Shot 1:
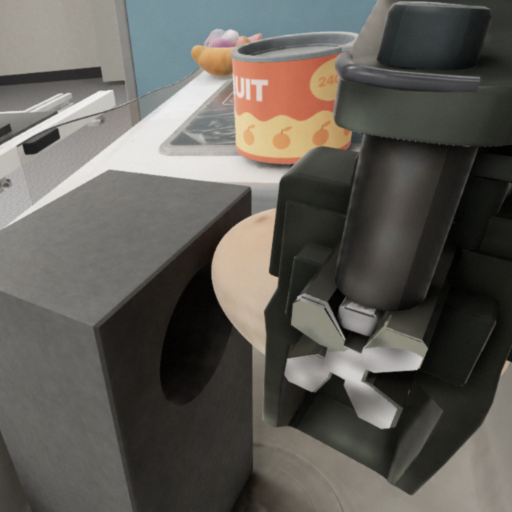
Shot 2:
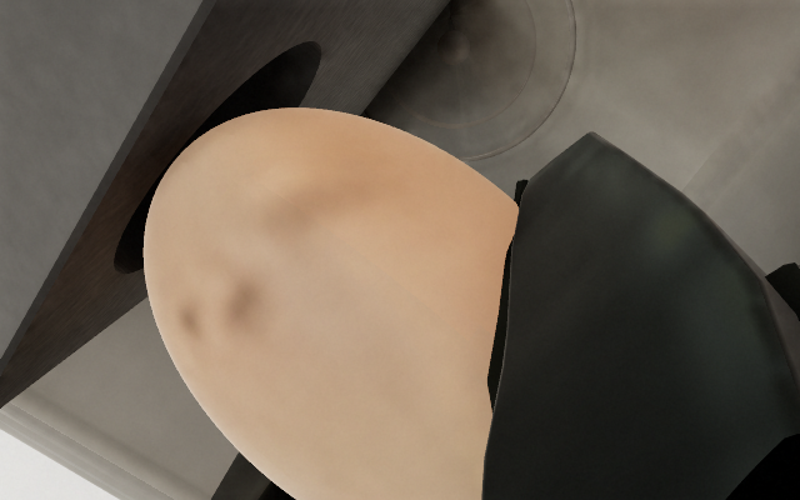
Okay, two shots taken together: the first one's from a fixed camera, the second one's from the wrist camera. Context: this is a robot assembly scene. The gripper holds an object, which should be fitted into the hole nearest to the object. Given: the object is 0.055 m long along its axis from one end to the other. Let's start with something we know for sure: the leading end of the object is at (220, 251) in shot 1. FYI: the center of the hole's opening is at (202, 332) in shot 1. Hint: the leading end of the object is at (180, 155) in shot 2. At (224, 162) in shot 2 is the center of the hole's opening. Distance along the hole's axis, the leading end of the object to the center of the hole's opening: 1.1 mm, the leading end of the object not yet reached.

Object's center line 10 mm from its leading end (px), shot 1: (259, 266)
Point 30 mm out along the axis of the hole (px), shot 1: (333, 375)
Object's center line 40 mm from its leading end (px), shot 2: (480, 412)
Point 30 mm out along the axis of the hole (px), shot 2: (403, 316)
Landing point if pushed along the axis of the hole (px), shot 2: (171, 147)
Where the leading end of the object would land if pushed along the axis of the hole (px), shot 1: (216, 250)
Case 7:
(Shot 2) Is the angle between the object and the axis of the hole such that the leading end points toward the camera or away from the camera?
Toward
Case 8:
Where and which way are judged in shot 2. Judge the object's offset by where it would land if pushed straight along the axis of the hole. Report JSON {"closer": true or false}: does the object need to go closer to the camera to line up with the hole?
{"closer": false}
